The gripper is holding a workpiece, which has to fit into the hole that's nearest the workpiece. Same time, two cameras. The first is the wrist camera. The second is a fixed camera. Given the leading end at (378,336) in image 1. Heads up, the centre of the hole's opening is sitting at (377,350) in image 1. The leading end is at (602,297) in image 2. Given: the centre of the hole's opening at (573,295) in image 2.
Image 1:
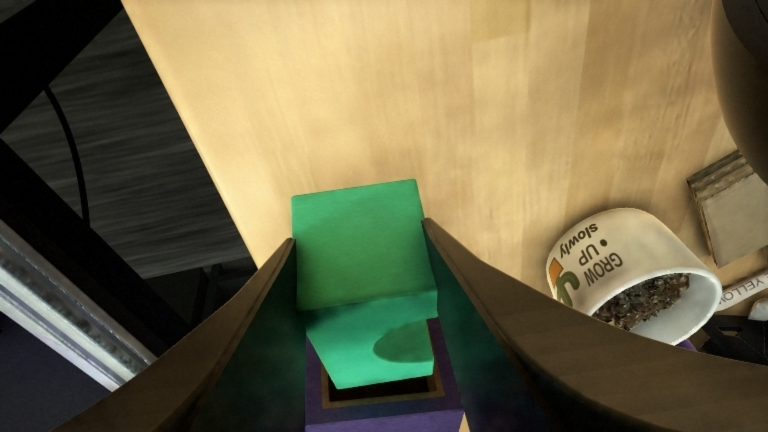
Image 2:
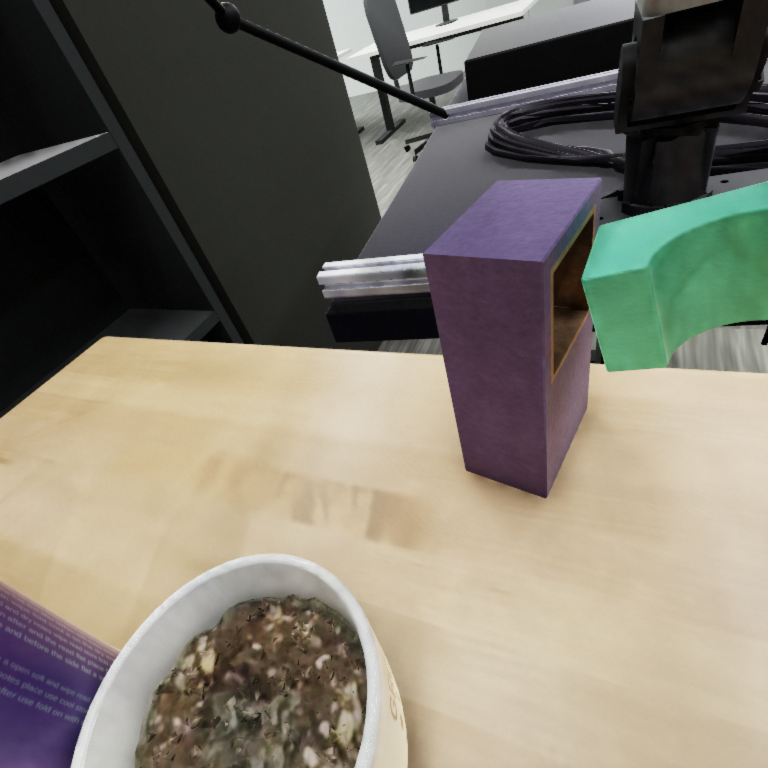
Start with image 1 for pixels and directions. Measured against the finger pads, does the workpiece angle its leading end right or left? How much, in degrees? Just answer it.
1° left

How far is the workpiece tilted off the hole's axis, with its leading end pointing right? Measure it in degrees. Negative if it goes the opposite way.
5

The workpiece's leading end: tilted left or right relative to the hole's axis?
Right
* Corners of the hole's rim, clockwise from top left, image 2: (593,212), (588,311), (553,375), (553,273)
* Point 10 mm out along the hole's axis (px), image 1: (378,335)
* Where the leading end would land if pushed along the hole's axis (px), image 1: (378,350)
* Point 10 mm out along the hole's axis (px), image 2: (604,298)
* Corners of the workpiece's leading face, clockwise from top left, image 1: (330,301), (416,288), (433,375), (336,390)
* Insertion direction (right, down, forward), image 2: [-0.81, -0.21, 0.55]
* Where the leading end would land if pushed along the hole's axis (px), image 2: (573,294)
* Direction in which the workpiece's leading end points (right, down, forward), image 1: [0.06, 0.56, 0.82]

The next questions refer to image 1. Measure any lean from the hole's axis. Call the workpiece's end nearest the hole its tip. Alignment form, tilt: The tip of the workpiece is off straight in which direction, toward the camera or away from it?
The tip is off straight by 16° away from the camera.

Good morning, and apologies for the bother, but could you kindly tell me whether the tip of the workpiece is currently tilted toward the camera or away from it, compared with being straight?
Away

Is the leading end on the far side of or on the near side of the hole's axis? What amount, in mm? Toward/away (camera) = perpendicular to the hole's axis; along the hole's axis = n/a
0 mm

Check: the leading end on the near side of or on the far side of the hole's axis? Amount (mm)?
0 mm
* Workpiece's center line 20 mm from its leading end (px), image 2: (671,286)
